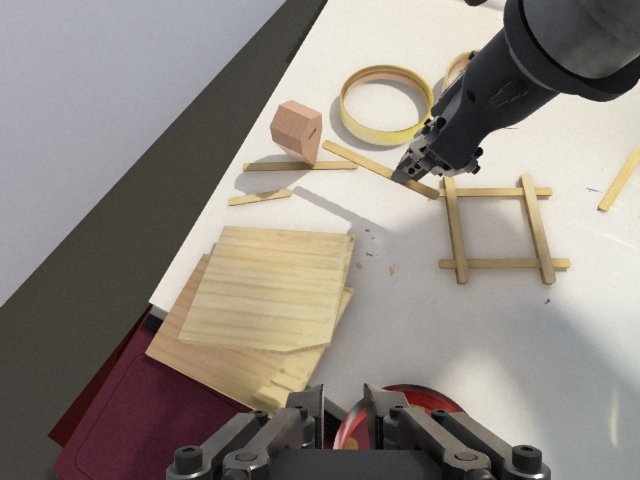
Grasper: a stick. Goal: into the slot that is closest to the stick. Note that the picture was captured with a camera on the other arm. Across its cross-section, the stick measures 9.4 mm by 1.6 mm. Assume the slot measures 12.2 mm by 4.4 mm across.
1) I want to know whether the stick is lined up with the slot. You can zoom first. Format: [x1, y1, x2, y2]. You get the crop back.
[280, 90, 380, 190]
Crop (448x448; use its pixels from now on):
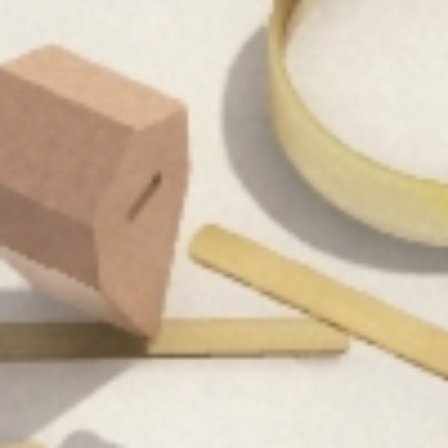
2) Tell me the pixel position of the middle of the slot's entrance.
(143, 198)
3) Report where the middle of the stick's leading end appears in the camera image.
(194, 237)
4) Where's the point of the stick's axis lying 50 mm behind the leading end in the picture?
(413, 340)
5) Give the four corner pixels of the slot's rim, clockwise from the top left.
(159, 170), (160, 184), (128, 226), (127, 212)
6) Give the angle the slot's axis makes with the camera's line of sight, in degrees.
68 deg
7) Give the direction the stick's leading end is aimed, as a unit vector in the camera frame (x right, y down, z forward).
[-0.85, -0.45, 0.27]
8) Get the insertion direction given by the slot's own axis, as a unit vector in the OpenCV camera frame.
[-0.85, -0.45, 0.27]
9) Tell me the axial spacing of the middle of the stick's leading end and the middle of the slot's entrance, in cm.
1.15 cm
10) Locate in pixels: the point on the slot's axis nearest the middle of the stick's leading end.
(193, 221)
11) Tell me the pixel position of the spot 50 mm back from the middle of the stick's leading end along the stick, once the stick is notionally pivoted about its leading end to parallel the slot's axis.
(413, 339)
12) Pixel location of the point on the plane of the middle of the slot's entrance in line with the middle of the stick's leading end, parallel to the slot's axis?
(145, 215)
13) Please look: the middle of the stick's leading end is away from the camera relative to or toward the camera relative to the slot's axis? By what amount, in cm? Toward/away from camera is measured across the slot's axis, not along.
Unclear from this view: probably between 0.10 cm away and 1.20 cm away. A closer look or another angle would help.
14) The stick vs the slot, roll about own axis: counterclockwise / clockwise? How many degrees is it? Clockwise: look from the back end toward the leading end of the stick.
Can't tell exactly from this view: probably between 34 deg clockwise and 10 deg counterclockwise. I'd look again from closer, or from another side.
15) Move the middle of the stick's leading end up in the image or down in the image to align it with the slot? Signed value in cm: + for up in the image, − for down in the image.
0.29
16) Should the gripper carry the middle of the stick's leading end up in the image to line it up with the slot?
yes
